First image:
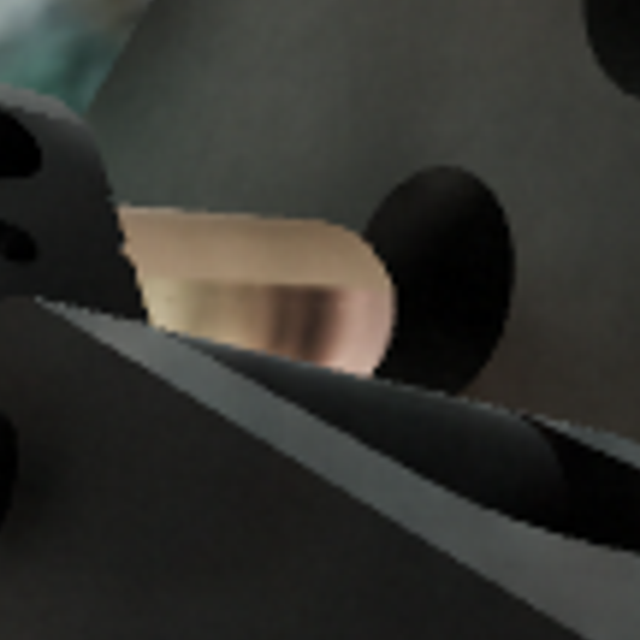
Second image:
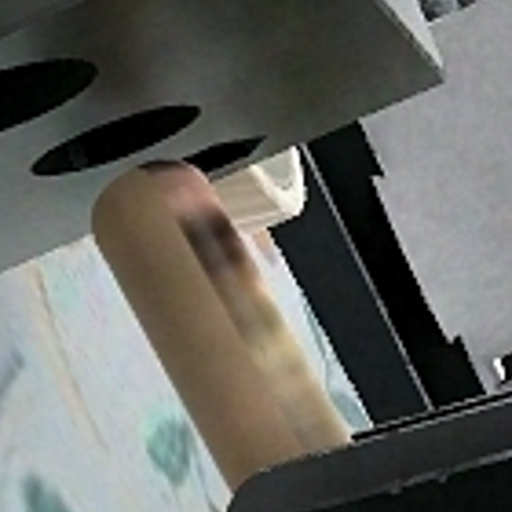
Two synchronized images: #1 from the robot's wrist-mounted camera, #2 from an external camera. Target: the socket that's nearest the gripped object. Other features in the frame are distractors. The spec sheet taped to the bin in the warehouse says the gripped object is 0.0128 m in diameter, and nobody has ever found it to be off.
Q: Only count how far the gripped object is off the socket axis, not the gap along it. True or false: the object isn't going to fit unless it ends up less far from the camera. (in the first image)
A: True
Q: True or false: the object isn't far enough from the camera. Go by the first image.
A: False
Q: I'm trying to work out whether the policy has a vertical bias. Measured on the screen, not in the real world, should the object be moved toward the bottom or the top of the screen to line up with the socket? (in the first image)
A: Top
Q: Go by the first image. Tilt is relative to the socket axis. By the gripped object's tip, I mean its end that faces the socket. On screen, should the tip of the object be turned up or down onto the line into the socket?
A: down
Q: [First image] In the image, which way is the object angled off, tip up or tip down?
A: Tip up
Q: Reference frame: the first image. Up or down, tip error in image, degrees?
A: Up 5°
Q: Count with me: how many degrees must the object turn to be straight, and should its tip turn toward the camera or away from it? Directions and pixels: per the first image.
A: 6 degrees, toward the camera.
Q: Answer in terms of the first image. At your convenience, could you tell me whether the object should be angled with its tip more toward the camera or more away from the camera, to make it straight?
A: Toward
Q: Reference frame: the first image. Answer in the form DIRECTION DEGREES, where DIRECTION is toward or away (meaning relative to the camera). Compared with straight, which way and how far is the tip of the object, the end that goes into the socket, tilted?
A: away 6
